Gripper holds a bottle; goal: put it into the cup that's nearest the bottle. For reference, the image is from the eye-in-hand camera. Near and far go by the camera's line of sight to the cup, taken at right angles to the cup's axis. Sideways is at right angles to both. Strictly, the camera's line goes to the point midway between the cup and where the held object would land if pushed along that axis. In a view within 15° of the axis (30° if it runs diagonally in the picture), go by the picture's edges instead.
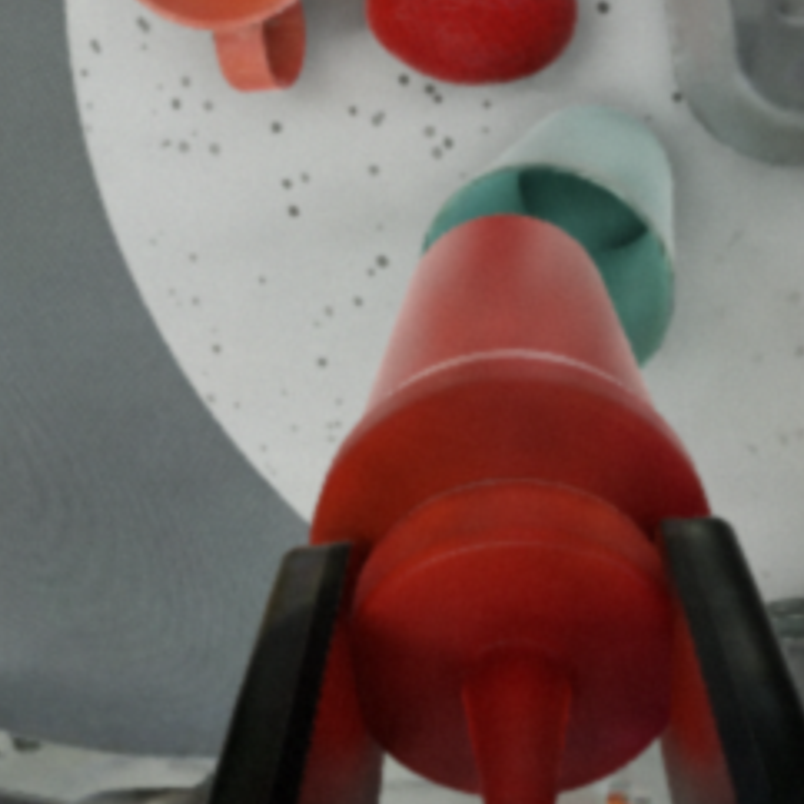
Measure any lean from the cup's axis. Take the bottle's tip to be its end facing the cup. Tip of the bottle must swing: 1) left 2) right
2
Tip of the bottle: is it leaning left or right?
Left.
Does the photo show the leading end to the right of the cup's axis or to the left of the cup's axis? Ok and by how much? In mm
4.4 mm left
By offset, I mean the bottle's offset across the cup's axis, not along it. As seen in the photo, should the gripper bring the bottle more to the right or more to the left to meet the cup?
It should bring it more to the right.
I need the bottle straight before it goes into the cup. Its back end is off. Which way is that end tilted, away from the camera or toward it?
Toward the camera.
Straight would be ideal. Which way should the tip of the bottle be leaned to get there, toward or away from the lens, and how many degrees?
Toward the lens, 11°
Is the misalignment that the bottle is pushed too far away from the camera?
No
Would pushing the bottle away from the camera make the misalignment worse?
No
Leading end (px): (505, 309)
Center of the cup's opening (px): (543, 289)
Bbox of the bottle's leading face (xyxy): [406, 212, 605, 400]
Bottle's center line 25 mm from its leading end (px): (507, 369)
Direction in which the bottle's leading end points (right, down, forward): [-0.03, -0.41, 0.91]
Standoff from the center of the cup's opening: 29.0 mm
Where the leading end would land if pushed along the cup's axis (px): (539, 242)
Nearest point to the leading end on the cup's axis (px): (511, 361)
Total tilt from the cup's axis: 14°
